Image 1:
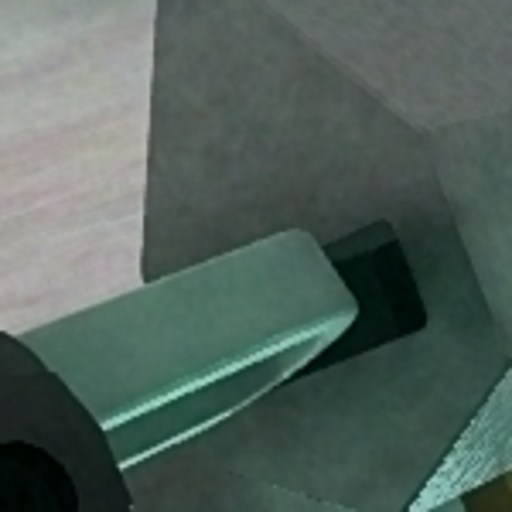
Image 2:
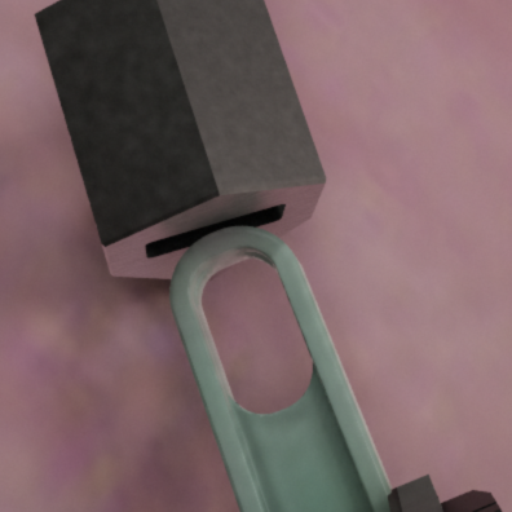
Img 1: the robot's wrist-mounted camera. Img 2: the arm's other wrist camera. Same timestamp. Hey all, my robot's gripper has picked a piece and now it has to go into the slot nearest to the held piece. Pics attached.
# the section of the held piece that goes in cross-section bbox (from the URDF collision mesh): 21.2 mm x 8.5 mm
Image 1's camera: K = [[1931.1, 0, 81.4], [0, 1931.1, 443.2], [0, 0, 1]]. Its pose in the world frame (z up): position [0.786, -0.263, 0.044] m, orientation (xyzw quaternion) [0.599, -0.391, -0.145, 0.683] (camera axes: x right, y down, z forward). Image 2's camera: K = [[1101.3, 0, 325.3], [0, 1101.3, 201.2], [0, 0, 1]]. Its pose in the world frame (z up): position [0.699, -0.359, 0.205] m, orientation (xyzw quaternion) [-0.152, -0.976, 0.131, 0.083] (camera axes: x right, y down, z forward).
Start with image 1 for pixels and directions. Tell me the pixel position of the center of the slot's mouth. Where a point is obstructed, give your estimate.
(311, 313)
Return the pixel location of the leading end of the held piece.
(301, 307)
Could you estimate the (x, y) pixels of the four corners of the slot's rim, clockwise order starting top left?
(201, 301), (388, 215), (432, 325), (240, 402)
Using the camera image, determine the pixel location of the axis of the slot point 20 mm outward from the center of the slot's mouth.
(167, 360)
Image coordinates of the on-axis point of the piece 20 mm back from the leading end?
(155, 372)
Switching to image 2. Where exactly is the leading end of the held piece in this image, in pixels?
(218, 236)
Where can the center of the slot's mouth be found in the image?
(215, 231)
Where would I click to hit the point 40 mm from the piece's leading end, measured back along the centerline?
(309, 479)
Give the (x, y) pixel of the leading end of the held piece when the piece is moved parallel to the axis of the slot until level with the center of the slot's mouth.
(217, 232)
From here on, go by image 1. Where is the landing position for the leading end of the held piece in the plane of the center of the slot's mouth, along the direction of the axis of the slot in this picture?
(306, 306)
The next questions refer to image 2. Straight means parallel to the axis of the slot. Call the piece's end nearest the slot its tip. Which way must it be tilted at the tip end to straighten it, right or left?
right
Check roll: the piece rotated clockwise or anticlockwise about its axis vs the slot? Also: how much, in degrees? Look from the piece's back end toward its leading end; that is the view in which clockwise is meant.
anticlockwise, 13°
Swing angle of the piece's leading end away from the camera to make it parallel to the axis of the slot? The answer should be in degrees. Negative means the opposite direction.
-3
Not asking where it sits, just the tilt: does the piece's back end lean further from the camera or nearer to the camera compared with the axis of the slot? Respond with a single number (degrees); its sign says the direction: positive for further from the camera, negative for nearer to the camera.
-3
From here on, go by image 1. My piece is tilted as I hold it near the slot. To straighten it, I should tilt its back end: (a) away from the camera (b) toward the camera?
b
